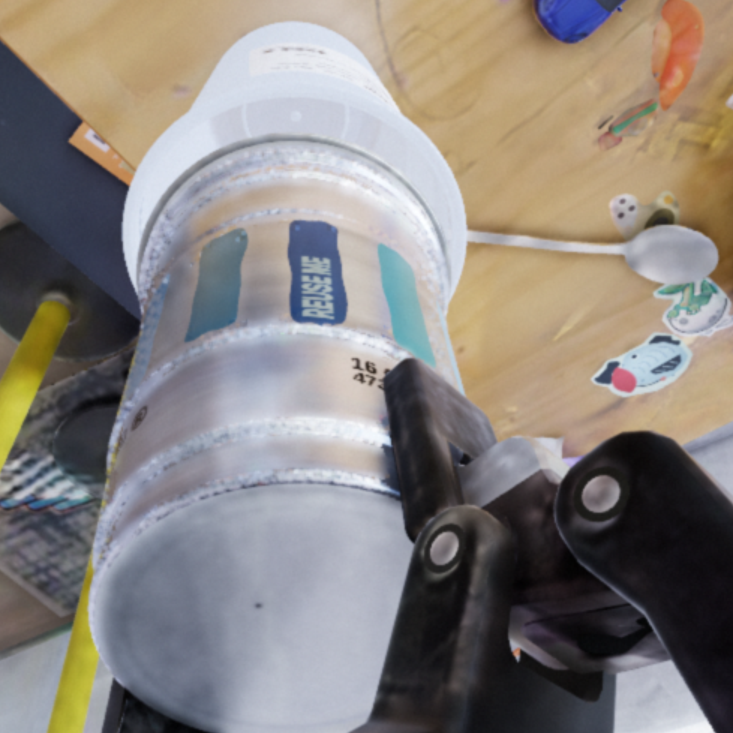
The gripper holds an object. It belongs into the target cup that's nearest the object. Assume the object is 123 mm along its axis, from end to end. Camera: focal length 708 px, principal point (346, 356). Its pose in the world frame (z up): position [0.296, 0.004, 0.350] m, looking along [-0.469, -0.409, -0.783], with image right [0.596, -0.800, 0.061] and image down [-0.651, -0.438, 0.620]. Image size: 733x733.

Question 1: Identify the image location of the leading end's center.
(296, 289)
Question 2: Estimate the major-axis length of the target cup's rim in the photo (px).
327 px
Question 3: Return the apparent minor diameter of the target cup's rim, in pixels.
287 px
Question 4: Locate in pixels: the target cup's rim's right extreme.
(457, 256)
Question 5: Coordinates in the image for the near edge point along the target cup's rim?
(295, 92)
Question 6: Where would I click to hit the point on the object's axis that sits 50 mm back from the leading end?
(295, 379)
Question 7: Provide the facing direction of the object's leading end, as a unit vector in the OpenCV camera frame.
[-0.06, -0.53, 0.85]
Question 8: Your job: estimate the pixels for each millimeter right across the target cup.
2.9
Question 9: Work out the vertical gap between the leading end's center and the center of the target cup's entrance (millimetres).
27 mm
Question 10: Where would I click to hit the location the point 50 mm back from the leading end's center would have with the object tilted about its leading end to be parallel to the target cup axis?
(297, 397)
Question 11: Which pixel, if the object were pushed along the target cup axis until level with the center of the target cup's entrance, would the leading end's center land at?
(295, 245)
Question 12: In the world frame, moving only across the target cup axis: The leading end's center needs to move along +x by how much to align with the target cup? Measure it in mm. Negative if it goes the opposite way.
-3
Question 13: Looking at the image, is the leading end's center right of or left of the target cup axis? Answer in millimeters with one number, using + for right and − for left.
-1
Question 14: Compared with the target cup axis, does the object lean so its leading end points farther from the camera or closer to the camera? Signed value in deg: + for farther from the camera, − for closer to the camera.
+6
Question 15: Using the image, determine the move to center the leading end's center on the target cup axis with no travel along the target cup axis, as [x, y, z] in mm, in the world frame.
[-3.3, -2.9, 0.0]
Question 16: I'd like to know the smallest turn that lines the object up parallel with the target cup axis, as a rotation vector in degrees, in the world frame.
[4, -5, 0]
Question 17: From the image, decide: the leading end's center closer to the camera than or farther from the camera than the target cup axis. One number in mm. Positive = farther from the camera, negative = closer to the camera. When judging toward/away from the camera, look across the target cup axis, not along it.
-4
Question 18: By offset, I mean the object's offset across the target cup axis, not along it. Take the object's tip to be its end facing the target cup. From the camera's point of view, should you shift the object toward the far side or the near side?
The far side
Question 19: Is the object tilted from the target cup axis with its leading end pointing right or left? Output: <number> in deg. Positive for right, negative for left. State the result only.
0
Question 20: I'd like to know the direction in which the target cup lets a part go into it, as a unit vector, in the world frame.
[0.00, 0.00, -1.00]
